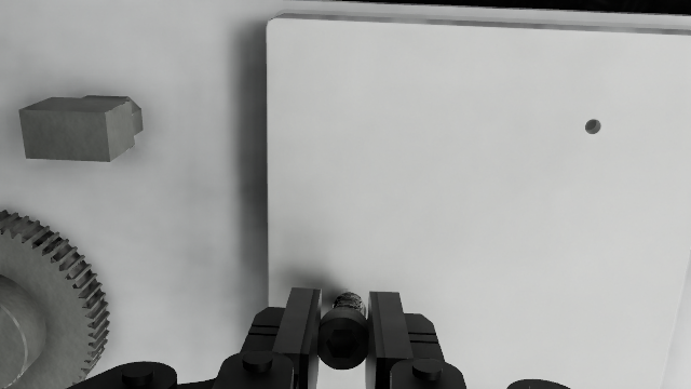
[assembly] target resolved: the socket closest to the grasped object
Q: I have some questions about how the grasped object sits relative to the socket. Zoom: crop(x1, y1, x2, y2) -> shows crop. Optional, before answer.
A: crop(290, 249, 430, 389)
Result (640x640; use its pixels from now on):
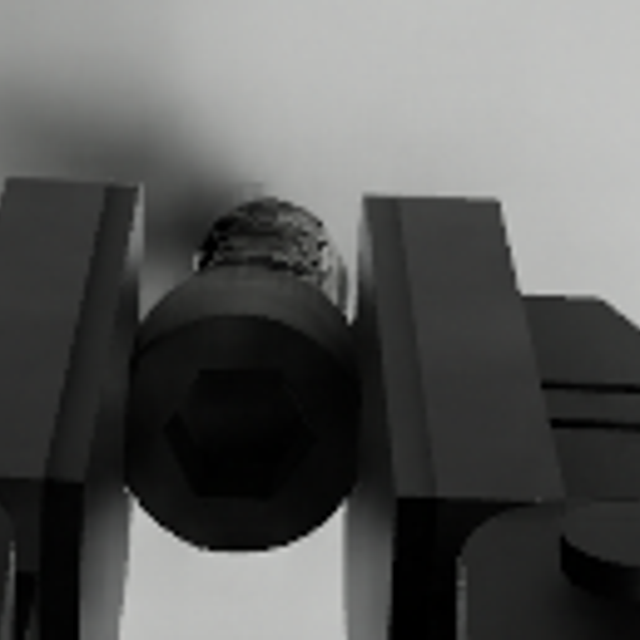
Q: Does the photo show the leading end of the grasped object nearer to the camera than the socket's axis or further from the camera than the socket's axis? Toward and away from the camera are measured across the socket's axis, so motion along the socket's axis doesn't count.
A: nearer
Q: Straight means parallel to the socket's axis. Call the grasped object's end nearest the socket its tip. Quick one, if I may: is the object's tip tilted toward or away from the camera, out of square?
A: Away
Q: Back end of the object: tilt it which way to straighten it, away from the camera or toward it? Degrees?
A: Away from the camera, 12°
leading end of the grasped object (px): (269, 264)
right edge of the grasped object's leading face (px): (338, 277)
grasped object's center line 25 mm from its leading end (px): (241, 415)
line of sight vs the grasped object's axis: 17 deg
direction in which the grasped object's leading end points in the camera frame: [0.06, -0.13, 0.99]
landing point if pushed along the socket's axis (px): (270, 255)
